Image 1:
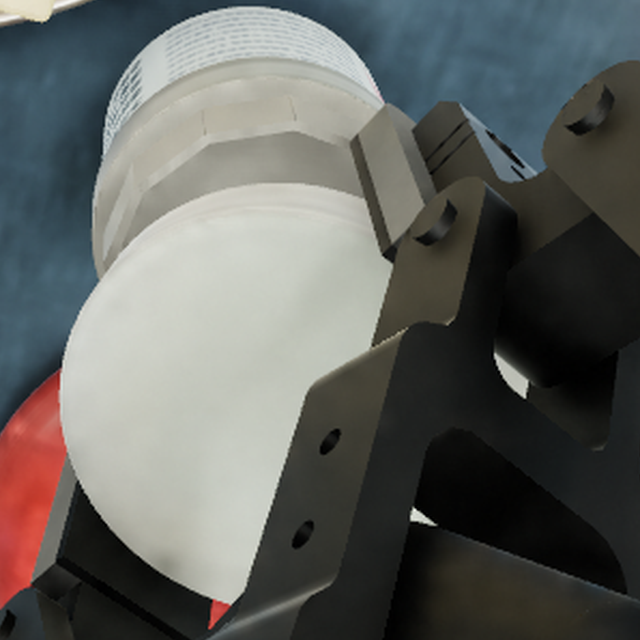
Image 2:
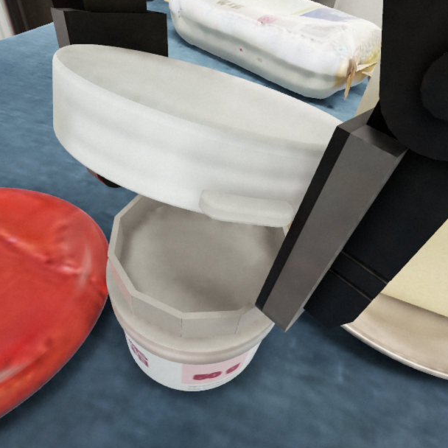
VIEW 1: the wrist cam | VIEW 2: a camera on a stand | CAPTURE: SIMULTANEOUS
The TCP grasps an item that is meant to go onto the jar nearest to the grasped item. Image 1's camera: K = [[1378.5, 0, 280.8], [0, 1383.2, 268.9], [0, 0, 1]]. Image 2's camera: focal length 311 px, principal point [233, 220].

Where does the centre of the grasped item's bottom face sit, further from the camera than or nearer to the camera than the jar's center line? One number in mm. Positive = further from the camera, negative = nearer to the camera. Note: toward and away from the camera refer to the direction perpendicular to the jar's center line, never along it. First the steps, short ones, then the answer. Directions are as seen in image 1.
Image 1: leading end at [288, 385], jar at [270, 276]
Image 2: leading end at [208, 146], jar at [205, 233]
Let g be the gap along the axis, d the offset away from image 1's camera, and s the offset to the right in image 1
s ≈ -0.5 mm
In image 1 it looks 13.6 mm out along the axis: 0.5 g + 0.87 d = 13.6
In image 2 it looks 16.9 mm out along the axis: 0.66 g - 0.14 d - 0.74 s = 16.9
Solving: g = 25.3 mm, d = 1.1 mm
=> 1.1
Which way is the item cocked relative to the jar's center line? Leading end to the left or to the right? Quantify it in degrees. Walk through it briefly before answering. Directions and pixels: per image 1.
Leading end at [288, 385]
10 mm back along its center line: [276, 422]
If it were straight, that would be at [297, 433]
The difference has a component of 18.7 px to the left
At about 8.57 px/mm, that's 18.7 / 8.57 = 2.2 mm
Its tail end leans asin(2.2 / 10) = 13° that way, so its leading end points to the right
=> right, 13°
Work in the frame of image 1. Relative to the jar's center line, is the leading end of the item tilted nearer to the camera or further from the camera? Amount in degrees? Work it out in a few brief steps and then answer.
Leading end at [288, 385]
10 mm back along its center line: [276, 422]
If it were straight, that would be at [297, 433]
The difference has a component of 12.7 px nearer to the camera
At about 6.97 px/mm, that's 12.7 / 6.97 = 1.8 mm
Its tail end leans asin(1.8 / 10) = 10° that way, so its leading end points further from the camera
=> further, 10°
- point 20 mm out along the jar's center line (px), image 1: [286, 354]
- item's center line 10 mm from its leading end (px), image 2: [221, 94]
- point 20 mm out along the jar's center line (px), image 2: [212, 169]
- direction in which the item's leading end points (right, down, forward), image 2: [-0.27, 0.82, 0.49]
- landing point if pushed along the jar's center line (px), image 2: [200, 232]
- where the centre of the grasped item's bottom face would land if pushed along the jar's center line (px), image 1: [269, 283]
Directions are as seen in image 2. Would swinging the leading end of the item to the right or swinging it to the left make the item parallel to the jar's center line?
right
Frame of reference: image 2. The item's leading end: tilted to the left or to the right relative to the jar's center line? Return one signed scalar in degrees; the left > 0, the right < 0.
8
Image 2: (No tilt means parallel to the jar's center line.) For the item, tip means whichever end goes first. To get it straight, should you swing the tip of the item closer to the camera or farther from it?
farther
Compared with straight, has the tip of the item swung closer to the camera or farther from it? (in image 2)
closer
